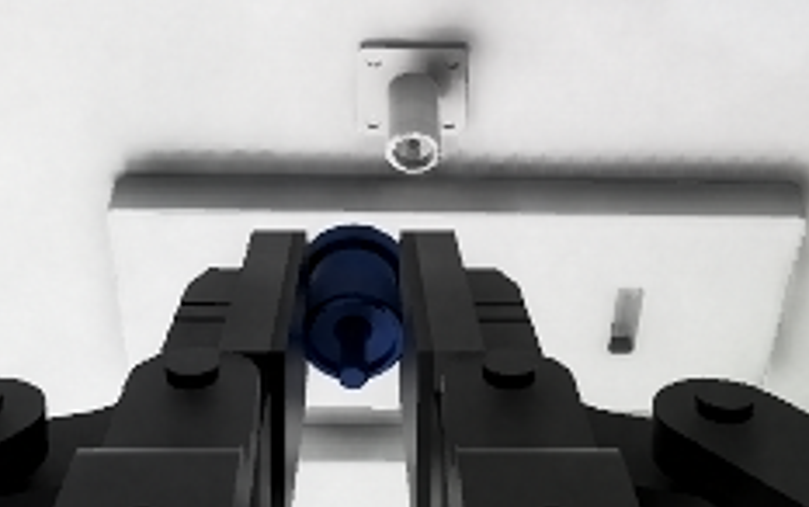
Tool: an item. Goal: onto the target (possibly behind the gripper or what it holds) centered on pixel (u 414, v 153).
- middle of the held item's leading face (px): (353, 267)
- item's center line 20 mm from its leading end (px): (353, 369)
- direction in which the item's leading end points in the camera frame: [-0.02, -0.39, 0.92]
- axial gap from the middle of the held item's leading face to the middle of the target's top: 26.7 mm
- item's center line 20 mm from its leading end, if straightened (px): (350, 391)

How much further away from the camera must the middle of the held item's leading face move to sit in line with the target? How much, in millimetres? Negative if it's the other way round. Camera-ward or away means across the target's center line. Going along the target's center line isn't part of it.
3.2

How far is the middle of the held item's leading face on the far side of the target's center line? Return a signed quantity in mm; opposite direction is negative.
-3.2

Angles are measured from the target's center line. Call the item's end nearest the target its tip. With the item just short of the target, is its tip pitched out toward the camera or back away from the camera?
Back away from the camera
